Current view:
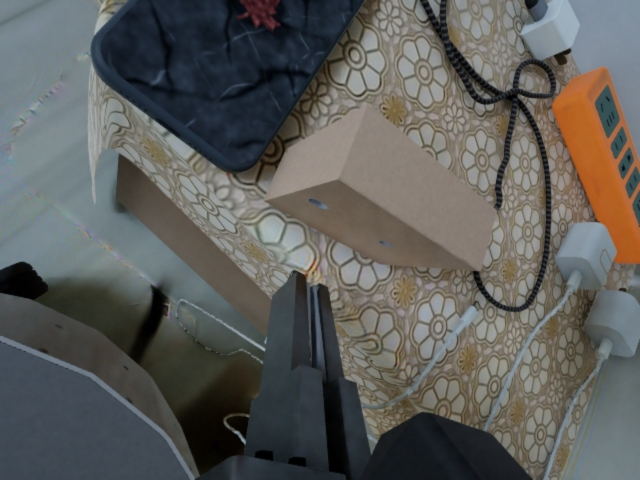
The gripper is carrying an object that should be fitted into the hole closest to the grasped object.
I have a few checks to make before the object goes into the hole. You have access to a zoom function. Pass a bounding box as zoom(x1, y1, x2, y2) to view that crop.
zoom(260, 150, 390, 280)
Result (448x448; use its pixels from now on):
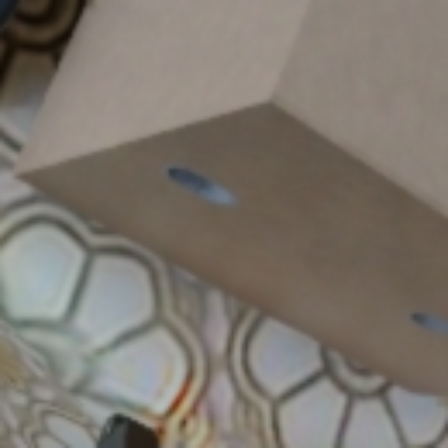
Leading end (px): [135, 420]

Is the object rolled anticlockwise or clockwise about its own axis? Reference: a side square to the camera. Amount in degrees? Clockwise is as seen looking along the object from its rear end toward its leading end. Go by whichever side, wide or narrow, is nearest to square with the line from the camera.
Clockwise, 27°
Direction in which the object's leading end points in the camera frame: [0.37, -0.90, 0.23]
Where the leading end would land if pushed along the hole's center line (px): [220, 207]
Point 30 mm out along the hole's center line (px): [106, 419]

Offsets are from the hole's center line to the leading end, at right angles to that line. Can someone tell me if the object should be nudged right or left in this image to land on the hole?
It should be nudged left.

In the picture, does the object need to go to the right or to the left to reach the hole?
It needs to go to the left.

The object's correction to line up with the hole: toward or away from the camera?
Toward

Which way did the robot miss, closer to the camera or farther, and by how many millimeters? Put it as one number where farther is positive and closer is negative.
+5 mm
